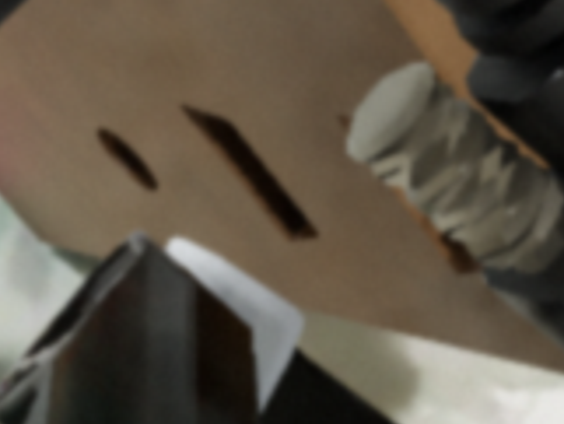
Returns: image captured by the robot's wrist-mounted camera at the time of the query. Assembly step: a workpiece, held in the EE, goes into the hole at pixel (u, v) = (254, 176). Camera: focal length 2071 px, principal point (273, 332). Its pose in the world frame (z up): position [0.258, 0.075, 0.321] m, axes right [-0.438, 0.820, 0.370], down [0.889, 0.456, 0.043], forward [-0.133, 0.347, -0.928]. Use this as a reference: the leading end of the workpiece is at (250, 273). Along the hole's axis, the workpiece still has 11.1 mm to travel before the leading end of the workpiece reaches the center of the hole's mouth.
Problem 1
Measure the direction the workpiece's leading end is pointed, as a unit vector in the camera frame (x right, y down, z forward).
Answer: [0.41, -0.87, 0.26]
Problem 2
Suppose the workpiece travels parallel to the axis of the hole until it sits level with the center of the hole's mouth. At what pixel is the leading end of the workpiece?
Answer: (326, 197)
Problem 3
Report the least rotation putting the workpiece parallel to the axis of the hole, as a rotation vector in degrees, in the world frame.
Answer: [2, 7, -17]
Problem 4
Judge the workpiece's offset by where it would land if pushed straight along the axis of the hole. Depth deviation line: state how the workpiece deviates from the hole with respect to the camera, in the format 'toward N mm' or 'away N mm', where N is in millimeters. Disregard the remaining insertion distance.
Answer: toward 12.8 mm
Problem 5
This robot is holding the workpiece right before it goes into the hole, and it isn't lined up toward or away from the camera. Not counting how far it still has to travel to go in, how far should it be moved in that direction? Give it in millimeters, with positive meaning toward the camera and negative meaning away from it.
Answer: -12.8 mm
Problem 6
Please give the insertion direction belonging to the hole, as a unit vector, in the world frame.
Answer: [-0.95, 0.33, 0.00]
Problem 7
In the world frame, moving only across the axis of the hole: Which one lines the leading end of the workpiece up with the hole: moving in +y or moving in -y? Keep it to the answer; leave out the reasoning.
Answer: -y
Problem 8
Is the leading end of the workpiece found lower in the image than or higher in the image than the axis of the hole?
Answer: Lower
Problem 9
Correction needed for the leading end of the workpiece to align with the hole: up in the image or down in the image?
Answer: Up
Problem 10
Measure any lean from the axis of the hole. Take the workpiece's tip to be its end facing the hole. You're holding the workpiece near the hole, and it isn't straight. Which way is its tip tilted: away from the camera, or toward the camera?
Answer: away
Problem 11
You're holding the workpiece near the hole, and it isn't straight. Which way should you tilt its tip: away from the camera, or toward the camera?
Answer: toward
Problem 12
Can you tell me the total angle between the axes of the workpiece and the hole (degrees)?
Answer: 19
